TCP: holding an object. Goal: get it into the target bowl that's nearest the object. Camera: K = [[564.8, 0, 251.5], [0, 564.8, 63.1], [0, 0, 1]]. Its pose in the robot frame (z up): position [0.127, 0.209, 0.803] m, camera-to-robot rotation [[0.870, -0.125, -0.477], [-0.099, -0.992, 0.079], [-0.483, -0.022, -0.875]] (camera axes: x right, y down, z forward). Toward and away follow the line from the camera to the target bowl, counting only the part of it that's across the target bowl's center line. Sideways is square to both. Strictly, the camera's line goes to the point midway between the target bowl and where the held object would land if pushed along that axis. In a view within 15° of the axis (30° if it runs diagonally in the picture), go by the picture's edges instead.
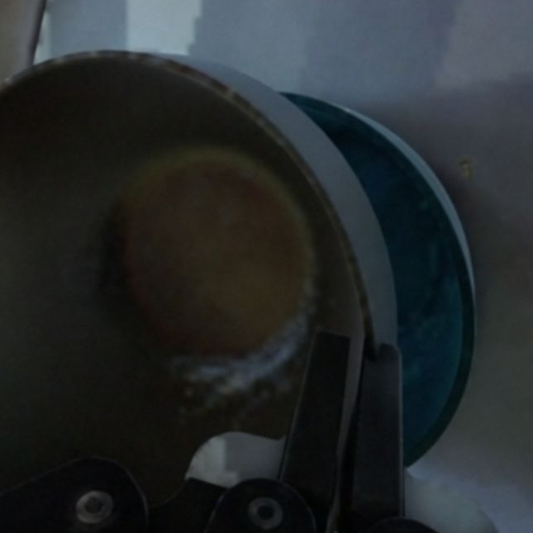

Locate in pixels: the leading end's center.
(214, 252)

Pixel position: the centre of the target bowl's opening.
(269, 284)

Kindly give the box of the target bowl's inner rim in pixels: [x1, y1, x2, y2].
[129, 102, 461, 480]

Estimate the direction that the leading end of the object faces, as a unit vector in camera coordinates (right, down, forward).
[0.35, 0.06, 0.93]

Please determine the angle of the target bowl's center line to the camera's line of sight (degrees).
33 degrees

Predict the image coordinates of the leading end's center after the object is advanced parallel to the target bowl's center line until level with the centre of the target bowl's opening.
(225, 246)

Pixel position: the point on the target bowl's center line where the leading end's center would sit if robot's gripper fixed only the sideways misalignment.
(259, 291)

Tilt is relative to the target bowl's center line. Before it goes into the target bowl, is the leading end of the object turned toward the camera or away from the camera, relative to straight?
away

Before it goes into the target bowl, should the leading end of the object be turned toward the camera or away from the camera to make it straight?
toward

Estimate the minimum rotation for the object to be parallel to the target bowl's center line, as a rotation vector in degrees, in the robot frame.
[1, -9, 0]

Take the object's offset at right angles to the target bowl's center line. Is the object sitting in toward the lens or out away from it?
out

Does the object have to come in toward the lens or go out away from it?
in

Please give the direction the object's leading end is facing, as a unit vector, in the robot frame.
[-0.15, -0.02, -0.99]

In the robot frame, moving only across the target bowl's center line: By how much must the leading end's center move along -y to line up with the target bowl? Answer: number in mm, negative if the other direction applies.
11

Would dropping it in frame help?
Yes

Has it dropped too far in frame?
No

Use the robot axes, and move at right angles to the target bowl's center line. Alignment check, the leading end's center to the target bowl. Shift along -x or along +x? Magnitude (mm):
+x, 14 mm
